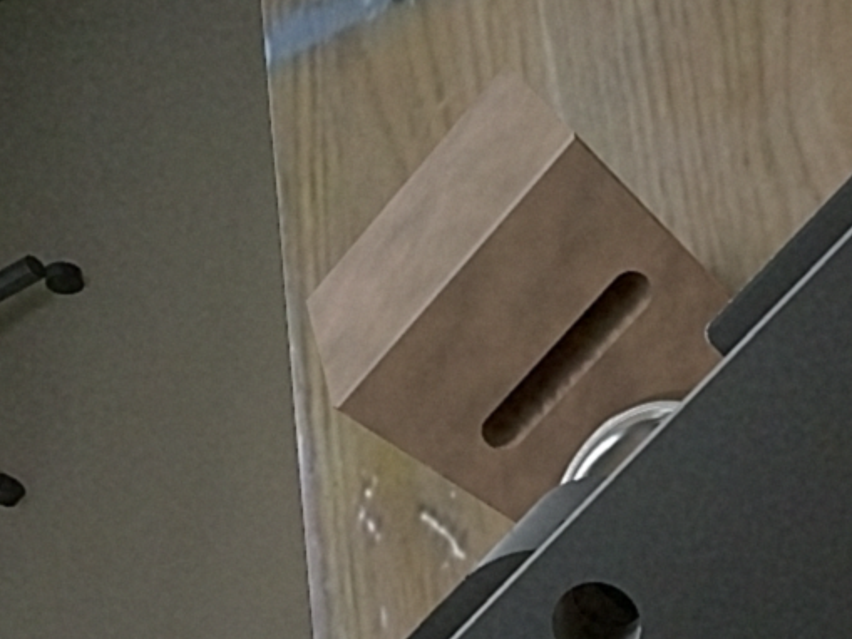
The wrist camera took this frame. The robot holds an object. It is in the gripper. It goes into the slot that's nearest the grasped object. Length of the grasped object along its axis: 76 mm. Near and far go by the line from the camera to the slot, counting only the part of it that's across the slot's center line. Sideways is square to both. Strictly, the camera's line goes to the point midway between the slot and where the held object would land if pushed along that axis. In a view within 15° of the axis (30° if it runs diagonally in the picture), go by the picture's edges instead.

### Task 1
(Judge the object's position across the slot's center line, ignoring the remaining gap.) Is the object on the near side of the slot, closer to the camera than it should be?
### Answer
No

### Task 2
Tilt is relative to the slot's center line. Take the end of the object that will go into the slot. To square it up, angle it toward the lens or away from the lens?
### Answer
Away from the lens
